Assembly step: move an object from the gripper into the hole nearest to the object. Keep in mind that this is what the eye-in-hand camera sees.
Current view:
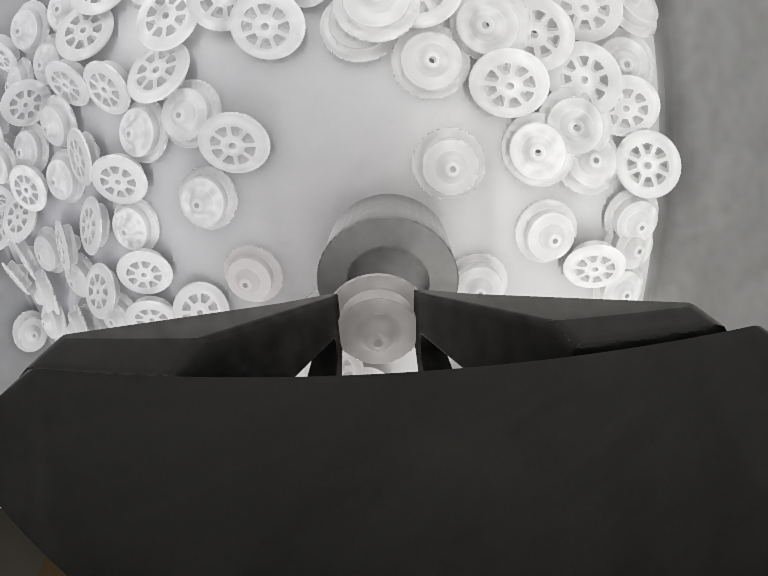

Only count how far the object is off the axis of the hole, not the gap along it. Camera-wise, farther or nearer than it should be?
Nearer
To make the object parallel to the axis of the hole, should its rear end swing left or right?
Left
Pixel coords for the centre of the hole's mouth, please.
(387, 284)
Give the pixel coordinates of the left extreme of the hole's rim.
(345, 282)
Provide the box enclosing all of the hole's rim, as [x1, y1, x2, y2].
[345, 245, 429, 320]
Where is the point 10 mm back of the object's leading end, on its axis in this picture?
(378, 339)
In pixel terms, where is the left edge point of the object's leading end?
(325, 316)
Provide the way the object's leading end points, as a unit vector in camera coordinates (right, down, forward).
[-0.03, -0.48, 0.88]
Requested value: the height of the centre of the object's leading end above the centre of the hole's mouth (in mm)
30
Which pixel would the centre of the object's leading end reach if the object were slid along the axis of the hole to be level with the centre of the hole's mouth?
(381, 269)
